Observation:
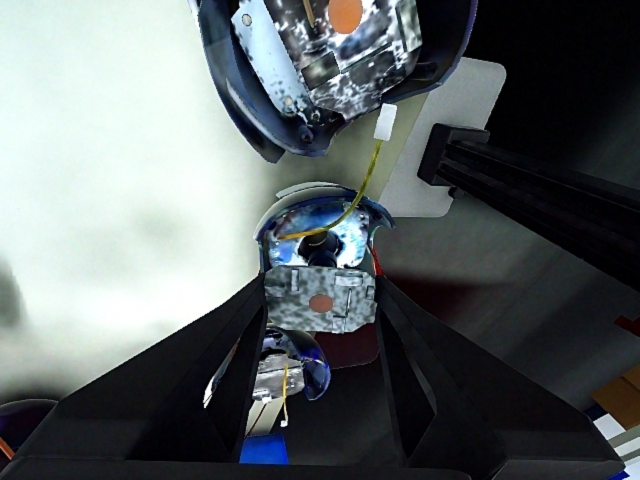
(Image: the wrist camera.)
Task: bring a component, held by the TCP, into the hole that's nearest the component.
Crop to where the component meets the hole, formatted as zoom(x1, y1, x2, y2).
zoom(260, 210, 380, 330)
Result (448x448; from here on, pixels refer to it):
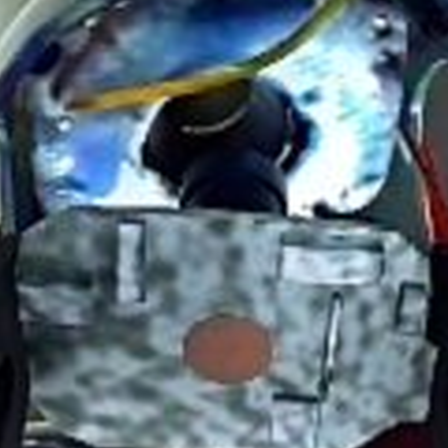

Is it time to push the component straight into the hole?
No. Swing the component's back end 11 degrees right and 7 degrees to the far side, pivoting on its leading end. Then push it straight in.
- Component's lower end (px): [234, 190]
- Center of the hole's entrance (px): [220, 140]
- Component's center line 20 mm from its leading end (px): [230, 277]
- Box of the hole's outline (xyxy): [146, 77, 292, 198]
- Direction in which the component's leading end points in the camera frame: [0.03, -0.50, 0.86]
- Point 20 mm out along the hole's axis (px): [246, 220]
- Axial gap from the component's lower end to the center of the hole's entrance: 11 mm
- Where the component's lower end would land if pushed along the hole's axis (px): [221, 149]
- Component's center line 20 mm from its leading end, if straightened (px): [263, 282]
